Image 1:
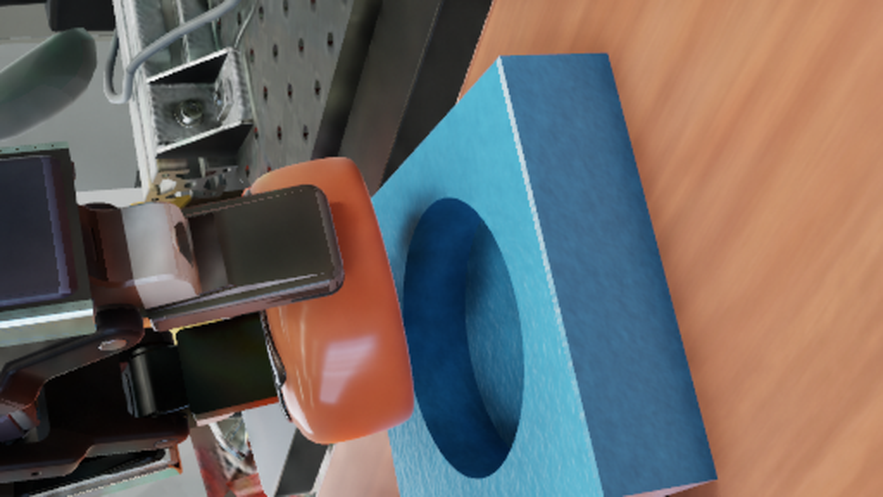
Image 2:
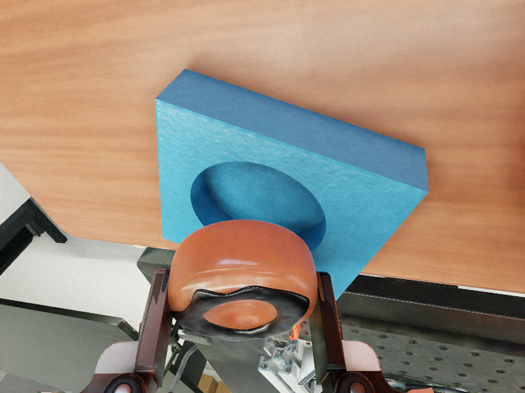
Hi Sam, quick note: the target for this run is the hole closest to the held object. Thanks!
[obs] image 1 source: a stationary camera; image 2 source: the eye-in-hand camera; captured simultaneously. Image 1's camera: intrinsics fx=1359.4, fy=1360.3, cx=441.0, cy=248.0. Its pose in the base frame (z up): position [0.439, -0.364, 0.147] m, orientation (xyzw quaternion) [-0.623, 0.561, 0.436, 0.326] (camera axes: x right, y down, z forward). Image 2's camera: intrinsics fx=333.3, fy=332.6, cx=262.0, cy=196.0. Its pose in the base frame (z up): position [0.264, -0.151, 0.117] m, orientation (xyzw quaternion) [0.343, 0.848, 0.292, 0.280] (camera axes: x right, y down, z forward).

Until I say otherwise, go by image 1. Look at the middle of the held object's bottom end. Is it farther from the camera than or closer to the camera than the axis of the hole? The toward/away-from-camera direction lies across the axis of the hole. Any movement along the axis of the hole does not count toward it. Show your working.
Image 1: leading end at (382, 286), hole at (457, 337)
Image 2: leading end at (243, 260), hole at (255, 216)
Let g be the gap along the axis, d the offset away from image 1's camera, and s the offset downward in image 1
s ≈ -12.8 mm
In image 1 it looks 14.9 mm out along the axis: 0.91 g + 0.41 d + 0.01 s = 14.9
In image 2 it looks 2.2 mm across the axis (right is positive): 0.98 d + 0.18 s = 2.2
Solving: g = 14.4 mm, d = 4.6 mm
=> farther
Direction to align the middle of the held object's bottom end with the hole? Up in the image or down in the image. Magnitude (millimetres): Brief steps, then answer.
Leading end at (382, 286), hole at (457, 337)
Gap along the axis ≈ 14.4 mm
Pushed straight in, it lands at (442, 280)
Its miss has a component of 58.4 px up in the image
Scale that way ≈ 4.57 px/mm
Offset = 58.4 / 4.57 = 12.8 mm
=> 12.8 mm down
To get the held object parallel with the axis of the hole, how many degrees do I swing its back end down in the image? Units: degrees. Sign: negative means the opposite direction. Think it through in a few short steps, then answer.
Leading end at (382, 286)
20 mm back along its center line: (292, 308)
If it were straight, that would be at (294, 295)
The difference has a component of 11.8 px down in the image
At about 4.71 px/mm, that's 11.8 / 4.71 = 2.5 mm
Its back end leans asin(2.5 / 20) = 7° that way, so its leading end points up in the image
=> -7
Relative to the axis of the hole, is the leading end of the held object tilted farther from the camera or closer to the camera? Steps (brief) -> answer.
If it were straight, the held object would be seen about 69° from end-on
It's seen about 85° from end-on
Its back end leans 85 - 69 = 16° farther from the camera, so its leading end points closer to the camera
=> closer
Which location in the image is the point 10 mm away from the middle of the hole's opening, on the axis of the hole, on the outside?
(415, 342)
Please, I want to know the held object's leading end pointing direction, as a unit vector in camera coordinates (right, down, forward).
[0.96, -0.23, 0.14]
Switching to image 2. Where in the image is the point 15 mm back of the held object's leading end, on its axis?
(243, 291)
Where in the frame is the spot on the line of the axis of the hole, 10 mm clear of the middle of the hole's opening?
(248, 234)
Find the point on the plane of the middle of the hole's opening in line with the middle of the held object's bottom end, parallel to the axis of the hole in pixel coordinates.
(253, 235)
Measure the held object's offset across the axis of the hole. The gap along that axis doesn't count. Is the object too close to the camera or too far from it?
Too far
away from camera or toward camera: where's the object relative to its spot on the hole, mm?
away from camera, 13.4 mm
